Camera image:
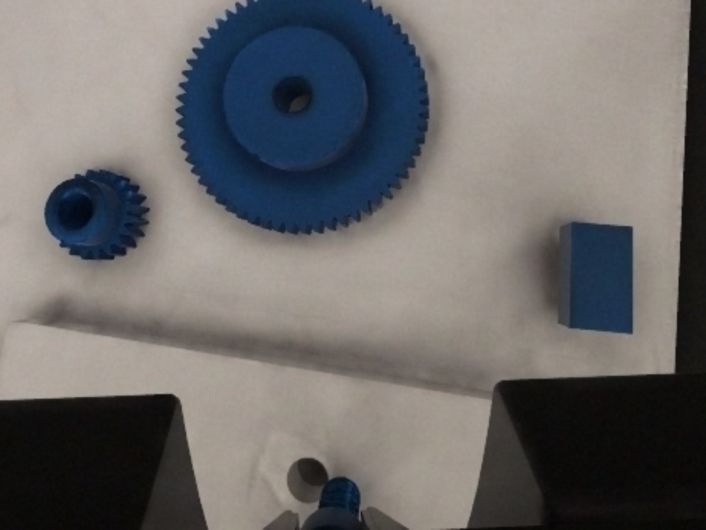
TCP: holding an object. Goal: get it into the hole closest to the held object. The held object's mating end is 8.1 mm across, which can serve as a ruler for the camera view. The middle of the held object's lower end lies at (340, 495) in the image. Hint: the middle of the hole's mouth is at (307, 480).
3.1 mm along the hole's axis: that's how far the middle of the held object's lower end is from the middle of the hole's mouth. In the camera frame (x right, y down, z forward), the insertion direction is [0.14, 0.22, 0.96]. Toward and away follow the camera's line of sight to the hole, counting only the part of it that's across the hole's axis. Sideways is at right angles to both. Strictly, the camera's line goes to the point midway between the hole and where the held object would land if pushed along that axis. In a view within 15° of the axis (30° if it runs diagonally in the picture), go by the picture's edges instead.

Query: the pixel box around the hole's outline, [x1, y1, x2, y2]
[287, 457, 328, 502]
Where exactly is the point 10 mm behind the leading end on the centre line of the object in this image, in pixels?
(337, 517)
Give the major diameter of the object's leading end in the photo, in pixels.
41
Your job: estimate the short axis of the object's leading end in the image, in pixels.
38
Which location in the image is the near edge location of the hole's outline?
(317, 460)
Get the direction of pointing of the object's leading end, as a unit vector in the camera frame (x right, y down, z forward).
[0.10, 0.09, 0.99]
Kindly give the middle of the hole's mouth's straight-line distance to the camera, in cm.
19.0 cm
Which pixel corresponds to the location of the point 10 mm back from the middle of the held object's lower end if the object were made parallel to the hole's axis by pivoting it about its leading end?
(335, 509)
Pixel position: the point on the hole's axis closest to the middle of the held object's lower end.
(305, 483)
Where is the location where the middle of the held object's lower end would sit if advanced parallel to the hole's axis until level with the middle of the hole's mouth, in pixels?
(342, 491)
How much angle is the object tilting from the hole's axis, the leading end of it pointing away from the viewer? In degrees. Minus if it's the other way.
-6
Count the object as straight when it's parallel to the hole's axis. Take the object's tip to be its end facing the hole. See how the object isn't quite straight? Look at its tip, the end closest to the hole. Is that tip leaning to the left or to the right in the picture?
Left
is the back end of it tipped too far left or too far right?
right
